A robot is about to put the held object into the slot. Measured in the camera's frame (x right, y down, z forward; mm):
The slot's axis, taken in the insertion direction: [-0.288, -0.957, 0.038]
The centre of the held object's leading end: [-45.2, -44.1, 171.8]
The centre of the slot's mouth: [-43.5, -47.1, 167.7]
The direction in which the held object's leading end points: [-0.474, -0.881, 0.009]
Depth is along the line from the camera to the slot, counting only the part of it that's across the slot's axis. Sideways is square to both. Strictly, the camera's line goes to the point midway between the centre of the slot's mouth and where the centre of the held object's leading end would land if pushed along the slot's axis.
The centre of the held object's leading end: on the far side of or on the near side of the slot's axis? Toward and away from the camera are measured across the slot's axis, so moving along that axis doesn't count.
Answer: far side

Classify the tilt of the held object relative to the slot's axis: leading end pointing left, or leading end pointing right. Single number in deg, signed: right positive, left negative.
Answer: -11.6

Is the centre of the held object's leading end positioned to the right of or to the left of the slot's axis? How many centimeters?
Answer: 0.2 cm left
